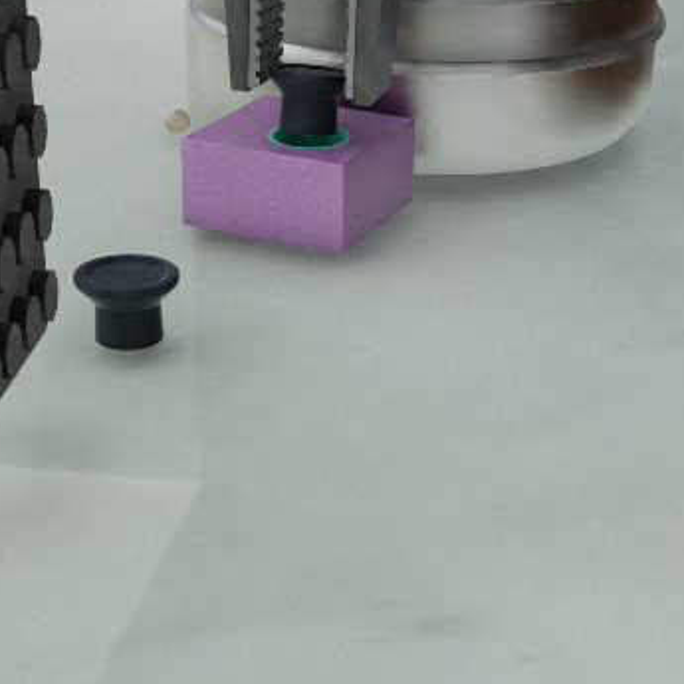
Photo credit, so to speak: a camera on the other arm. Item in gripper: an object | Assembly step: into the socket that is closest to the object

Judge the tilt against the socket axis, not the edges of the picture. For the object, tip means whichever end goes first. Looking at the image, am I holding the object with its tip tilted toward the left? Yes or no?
Yes
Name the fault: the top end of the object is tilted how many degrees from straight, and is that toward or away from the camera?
8 degrees away from the camera
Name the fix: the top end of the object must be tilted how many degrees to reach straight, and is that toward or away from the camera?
8 degrees toward the camera
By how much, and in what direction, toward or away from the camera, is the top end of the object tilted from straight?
8° away from the camera
